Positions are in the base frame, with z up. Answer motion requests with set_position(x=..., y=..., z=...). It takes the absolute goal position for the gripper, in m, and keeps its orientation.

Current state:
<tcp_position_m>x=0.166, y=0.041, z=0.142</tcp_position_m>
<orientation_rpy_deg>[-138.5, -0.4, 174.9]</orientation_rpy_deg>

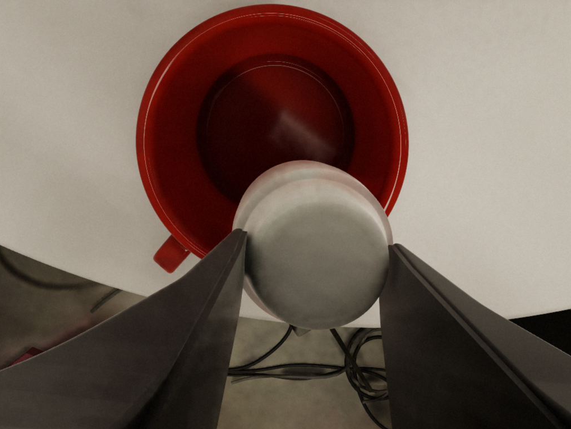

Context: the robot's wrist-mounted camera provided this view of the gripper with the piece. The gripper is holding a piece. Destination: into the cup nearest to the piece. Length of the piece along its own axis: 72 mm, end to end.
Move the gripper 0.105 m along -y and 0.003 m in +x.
set_position(x=0.169, y=-0.064, z=0.142)
